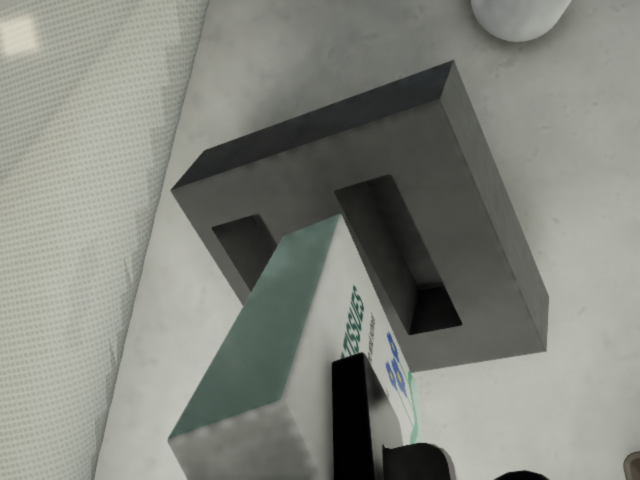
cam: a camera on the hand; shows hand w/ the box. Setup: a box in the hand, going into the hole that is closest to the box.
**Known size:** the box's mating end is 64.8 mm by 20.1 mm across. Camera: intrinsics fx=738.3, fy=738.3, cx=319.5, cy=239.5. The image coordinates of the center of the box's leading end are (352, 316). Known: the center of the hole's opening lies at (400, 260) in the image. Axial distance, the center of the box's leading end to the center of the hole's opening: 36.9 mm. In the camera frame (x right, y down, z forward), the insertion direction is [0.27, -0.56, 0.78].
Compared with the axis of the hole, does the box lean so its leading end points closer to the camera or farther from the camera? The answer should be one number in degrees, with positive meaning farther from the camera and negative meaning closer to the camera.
22
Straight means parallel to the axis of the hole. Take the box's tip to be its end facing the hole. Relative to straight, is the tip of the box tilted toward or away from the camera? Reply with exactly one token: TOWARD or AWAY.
AWAY
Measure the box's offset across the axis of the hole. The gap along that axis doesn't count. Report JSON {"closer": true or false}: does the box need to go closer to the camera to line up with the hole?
{"closer": false}
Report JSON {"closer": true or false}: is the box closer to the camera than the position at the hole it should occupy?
{"closer": true}
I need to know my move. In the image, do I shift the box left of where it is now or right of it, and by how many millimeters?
Right of it, 8.9 mm
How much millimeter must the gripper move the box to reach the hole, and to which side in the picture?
8.9 mm to the right
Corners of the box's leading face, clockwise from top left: (281, 236), (341, 212), (420, 393), (362, 413)
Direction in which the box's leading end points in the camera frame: [0.10, -0.27, 0.96]
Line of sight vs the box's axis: 22°
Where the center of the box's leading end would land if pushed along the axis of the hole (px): (377, 249)
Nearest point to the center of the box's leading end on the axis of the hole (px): (378, 328)
